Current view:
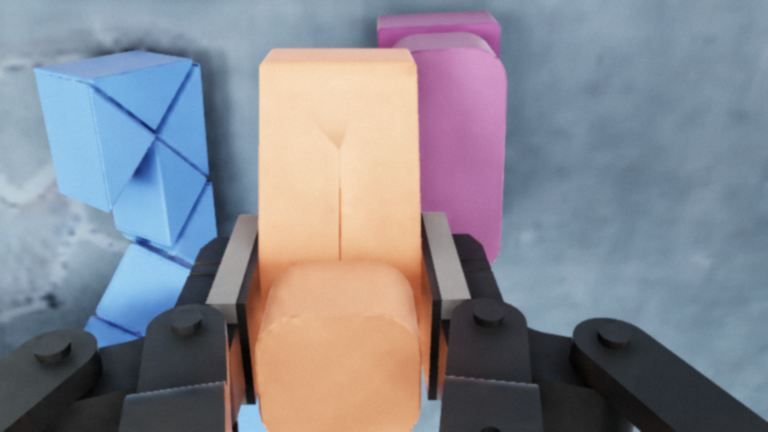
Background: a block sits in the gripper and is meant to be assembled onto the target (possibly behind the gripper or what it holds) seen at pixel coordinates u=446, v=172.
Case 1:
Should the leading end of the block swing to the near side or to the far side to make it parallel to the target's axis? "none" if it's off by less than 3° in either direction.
near side
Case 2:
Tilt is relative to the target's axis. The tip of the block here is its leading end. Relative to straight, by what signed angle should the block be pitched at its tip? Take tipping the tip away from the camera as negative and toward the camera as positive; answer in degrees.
+4°
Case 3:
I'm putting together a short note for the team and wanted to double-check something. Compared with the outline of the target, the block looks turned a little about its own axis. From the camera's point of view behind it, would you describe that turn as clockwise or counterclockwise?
Clockwise
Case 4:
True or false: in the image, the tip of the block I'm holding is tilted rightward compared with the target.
False
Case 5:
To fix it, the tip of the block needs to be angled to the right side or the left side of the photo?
It needs to be angled to the right side.
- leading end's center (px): [343, 183]
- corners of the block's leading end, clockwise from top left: [269, 48], [410, 47], [406, 299], [285, 301]
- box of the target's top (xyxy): [383, 45, 511, 279]
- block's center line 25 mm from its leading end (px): [341, 225]
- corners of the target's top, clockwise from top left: [383, 51], [511, 45], [500, 275], [392, 279]
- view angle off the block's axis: 20°
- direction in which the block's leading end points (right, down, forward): [-0.04, -0.38, 0.92]
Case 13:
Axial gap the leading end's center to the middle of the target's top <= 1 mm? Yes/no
no
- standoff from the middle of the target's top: 5 mm
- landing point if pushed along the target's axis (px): [344, 175]
